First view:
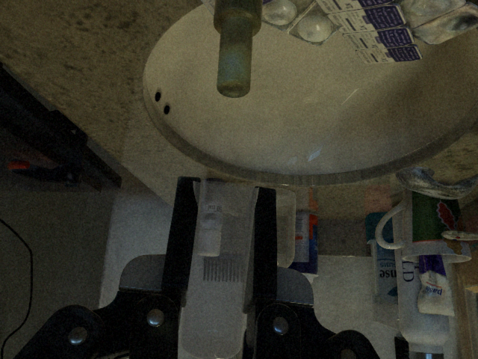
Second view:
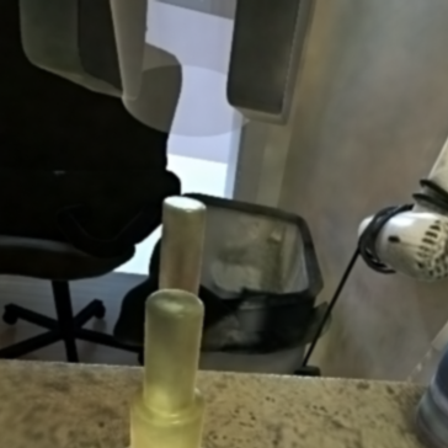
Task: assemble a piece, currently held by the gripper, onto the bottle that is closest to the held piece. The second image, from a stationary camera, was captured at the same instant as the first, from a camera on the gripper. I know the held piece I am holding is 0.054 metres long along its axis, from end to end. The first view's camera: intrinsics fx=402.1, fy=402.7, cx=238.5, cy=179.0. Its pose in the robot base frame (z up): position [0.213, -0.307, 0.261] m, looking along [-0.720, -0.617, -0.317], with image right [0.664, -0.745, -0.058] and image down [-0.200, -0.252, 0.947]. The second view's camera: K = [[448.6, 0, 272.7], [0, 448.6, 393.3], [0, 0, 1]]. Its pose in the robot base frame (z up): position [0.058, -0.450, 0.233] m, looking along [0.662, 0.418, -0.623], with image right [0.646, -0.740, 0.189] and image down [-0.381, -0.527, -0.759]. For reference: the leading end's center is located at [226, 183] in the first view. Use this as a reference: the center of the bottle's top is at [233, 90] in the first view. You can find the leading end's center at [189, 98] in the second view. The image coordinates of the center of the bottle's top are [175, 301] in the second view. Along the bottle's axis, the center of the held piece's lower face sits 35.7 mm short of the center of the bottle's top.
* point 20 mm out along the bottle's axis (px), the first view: [229, 142]
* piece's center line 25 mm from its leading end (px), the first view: [218, 260]
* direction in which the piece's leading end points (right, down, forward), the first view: [0.10, -0.99, -0.04]
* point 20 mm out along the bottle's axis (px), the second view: [181, 202]
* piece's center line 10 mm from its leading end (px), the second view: [188, 25]
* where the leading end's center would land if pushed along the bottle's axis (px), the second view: [177, 295]
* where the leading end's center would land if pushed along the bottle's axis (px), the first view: [233, 86]

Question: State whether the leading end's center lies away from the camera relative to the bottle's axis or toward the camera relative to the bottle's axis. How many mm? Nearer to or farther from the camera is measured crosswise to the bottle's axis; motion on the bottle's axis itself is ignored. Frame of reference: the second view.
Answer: away, 2.6 mm

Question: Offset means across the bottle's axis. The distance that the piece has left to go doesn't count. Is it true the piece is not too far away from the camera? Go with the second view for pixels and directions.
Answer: No

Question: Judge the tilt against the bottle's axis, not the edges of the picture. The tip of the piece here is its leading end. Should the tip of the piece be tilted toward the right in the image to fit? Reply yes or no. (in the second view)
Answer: no

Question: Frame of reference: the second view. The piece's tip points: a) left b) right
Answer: b

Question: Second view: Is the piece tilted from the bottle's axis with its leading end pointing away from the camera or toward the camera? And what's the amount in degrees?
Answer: away, 20 degrees

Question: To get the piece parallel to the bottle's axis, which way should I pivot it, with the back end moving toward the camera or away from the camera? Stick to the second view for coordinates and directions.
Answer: away
